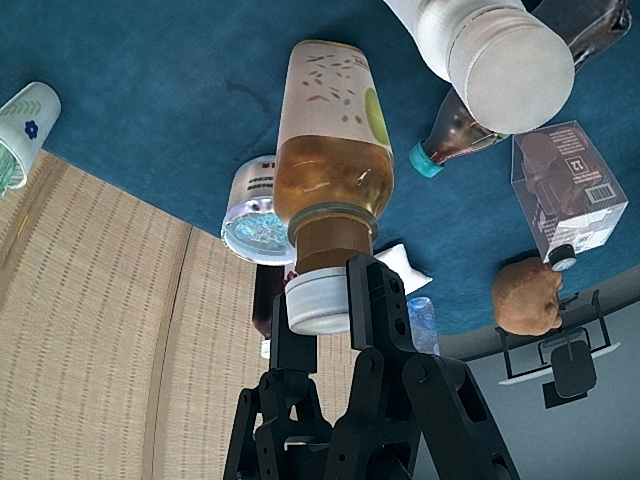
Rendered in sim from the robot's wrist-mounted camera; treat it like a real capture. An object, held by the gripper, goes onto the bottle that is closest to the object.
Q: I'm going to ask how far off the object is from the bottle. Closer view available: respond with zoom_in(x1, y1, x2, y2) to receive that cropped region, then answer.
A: zoom_in(260, 200, 430, 370)
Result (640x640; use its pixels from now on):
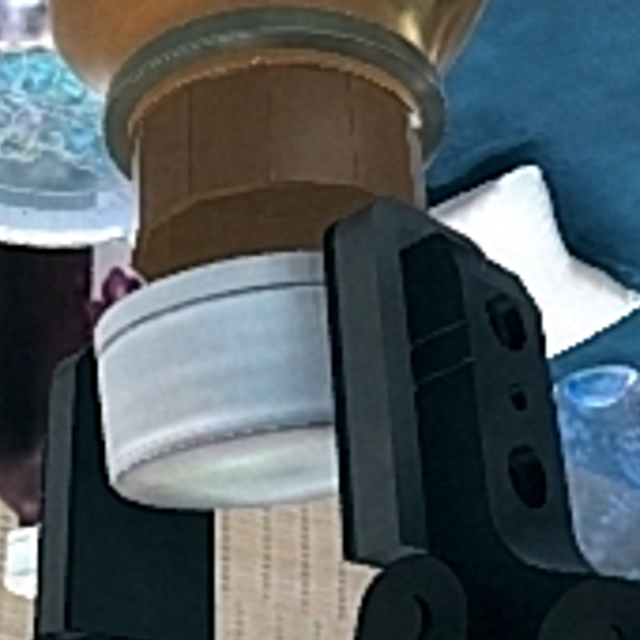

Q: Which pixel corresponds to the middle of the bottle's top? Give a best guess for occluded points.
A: (280, 257)

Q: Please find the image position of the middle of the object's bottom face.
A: (266, 320)

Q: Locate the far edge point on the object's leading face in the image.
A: (267, 371)

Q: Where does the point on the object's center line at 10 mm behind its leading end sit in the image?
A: (276, 400)

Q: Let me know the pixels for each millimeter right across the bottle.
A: 8.7

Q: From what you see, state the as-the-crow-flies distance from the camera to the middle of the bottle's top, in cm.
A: 14.0 cm

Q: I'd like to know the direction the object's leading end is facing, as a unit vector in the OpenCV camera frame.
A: [-0.11, -0.88, 0.47]

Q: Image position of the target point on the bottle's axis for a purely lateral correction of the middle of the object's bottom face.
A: (282, 293)

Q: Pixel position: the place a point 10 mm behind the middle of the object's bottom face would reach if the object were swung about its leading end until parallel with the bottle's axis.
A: (268, 398)

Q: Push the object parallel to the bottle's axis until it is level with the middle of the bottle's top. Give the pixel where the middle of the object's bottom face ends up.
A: (265, 286)

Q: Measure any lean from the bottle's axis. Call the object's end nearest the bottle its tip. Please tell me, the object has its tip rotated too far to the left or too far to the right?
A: Too far to the left.

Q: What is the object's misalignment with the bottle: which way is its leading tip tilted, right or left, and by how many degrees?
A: Left, 6 degrees

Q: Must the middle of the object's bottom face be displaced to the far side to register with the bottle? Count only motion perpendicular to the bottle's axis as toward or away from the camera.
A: No

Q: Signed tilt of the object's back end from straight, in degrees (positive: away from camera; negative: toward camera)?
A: +5°

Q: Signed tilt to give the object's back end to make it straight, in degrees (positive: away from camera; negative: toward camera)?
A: -5°
